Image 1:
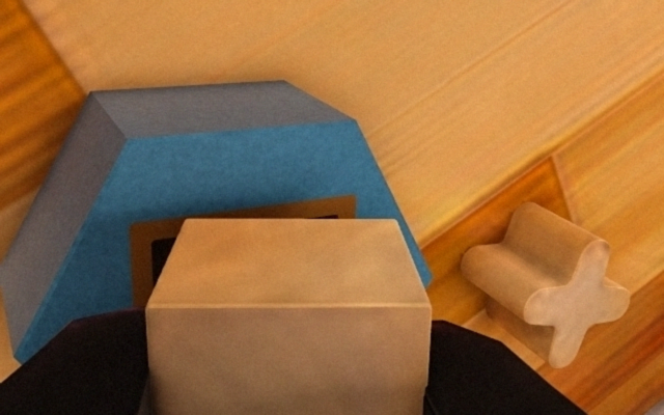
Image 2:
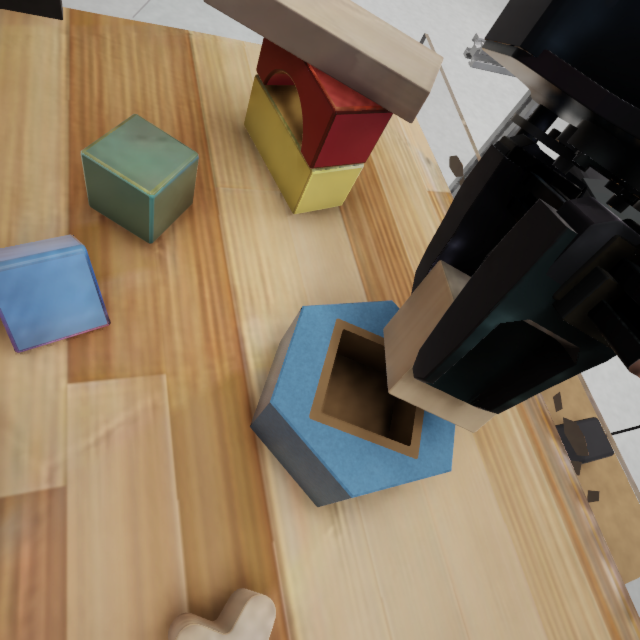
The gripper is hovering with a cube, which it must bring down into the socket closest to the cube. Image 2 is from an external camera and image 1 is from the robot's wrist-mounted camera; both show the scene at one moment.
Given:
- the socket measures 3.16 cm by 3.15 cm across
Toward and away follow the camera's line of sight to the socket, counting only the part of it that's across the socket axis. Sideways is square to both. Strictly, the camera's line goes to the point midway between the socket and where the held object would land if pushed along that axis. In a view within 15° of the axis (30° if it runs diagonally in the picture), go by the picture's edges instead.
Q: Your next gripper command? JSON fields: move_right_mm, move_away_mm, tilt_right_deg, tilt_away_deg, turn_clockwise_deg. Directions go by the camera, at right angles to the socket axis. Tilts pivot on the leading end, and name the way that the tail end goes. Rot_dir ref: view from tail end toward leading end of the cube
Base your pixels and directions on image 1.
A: {"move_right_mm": -5.0, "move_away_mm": 7.2, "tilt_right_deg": 17, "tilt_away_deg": 18, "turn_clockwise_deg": 0}
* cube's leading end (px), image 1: [291, 314]
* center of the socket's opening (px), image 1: [249, 313]
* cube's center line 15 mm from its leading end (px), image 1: [290, 365]
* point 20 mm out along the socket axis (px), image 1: [297, 378]
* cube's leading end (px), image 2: [425, 378]
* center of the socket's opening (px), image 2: [375, 385]
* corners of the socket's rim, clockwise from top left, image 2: [343, 328], [422, 362], [410, 446], [320, 412]
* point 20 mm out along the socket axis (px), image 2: [405, 363]
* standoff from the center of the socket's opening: 16.8 mm
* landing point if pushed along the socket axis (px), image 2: [398, 395]
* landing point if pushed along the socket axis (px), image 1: [250, 266]
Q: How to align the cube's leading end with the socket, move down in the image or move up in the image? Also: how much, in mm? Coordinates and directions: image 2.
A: up, 6.9 mm
